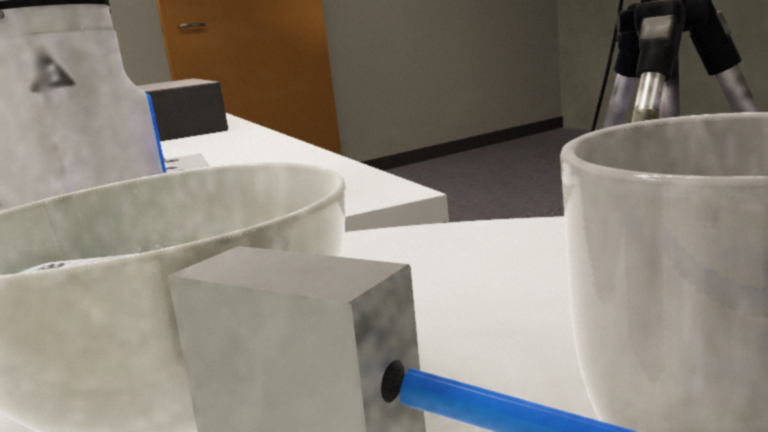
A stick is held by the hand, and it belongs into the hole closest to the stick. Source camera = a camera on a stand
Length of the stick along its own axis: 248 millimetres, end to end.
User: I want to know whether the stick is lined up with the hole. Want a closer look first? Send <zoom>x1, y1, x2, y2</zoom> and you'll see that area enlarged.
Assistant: <zoom>370, 262, 540, 432</zoom>
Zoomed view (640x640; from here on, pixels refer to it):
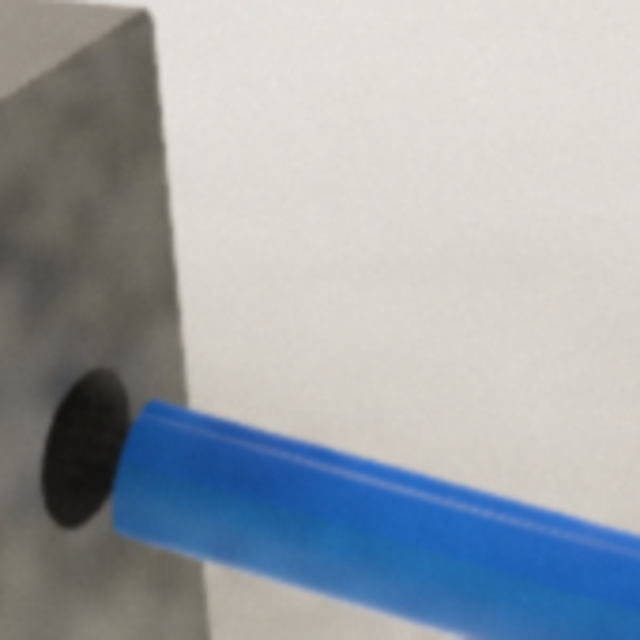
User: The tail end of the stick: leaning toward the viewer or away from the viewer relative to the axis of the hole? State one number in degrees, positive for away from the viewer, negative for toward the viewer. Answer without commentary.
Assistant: +9
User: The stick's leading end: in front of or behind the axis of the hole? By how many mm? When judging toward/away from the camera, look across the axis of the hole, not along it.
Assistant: 1.8 mm behind
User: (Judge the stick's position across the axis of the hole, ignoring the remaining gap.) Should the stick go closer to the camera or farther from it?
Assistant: Closer
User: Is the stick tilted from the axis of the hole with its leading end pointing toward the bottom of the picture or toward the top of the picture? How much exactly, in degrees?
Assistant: 4° up
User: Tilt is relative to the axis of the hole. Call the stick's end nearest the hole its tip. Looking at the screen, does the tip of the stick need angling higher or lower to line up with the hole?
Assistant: Lower
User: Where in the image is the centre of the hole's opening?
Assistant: [87, 447]
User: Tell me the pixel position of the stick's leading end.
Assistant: [136, 466]
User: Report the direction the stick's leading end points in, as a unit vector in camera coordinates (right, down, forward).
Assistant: [-0.90, -0.17, 0.41]
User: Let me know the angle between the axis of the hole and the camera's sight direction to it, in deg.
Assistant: 60
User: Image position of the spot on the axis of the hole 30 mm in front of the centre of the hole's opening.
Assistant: [594, 559]
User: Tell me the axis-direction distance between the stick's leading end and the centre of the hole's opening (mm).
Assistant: 2.4
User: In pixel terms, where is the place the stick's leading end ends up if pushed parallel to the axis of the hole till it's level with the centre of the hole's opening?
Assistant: [100, 458]
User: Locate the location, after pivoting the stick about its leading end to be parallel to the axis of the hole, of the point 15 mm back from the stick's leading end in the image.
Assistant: [377, 520]
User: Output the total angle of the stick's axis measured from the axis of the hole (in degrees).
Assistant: 10
